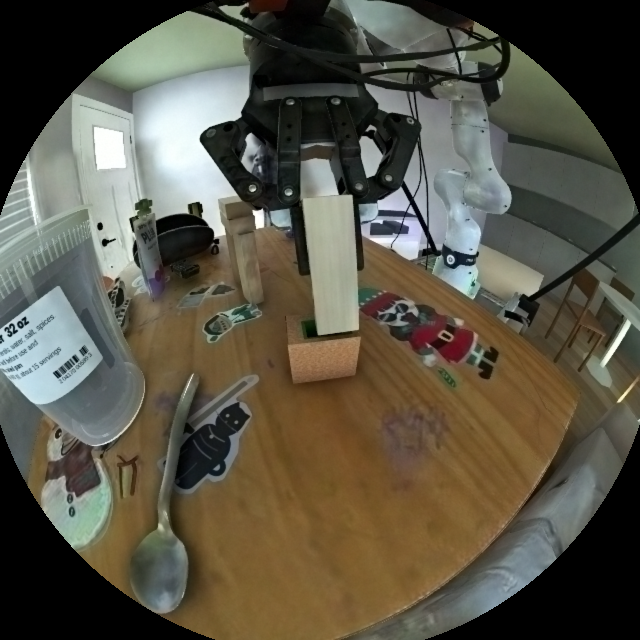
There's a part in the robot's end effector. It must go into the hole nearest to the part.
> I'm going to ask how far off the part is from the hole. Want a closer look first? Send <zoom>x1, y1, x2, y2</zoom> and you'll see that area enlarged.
<zoom>170, 120, 420, 370</zoom>
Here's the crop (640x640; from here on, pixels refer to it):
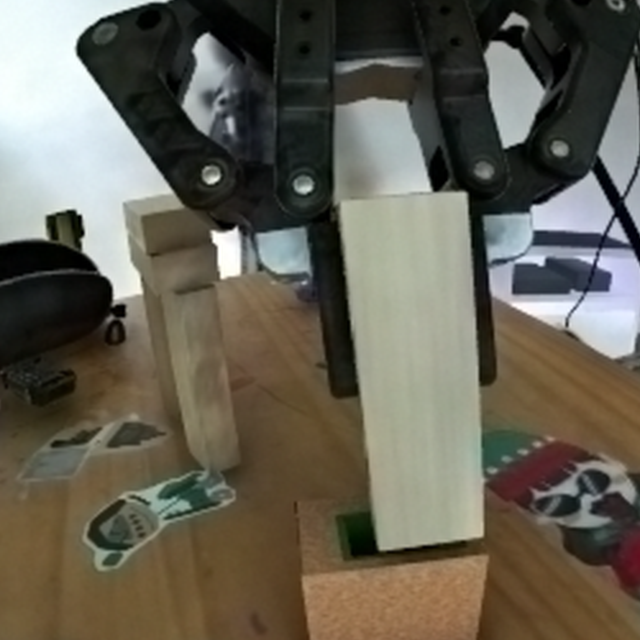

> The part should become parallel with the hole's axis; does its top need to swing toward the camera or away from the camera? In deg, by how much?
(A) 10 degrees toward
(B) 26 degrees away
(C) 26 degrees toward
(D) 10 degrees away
A

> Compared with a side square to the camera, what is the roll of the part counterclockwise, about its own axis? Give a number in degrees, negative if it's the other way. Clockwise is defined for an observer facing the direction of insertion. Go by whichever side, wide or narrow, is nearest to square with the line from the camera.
8

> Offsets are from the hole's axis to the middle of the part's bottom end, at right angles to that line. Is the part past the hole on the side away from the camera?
No

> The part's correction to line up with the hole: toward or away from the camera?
Away

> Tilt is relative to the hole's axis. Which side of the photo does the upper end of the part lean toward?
The left.

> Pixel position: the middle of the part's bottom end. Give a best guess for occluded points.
(426, 530)

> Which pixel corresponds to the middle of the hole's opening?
(399, 530)

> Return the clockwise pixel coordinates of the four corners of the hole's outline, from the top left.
(343, 517), (442, 506), (458, 544), (351, 557)

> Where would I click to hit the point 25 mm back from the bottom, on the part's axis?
(419, 431)

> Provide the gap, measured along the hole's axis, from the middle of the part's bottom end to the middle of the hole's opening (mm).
4.0 mm

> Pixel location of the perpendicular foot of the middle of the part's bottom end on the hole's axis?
(399, 518)

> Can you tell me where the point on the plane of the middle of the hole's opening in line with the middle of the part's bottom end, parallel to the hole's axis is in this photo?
(425, 543)
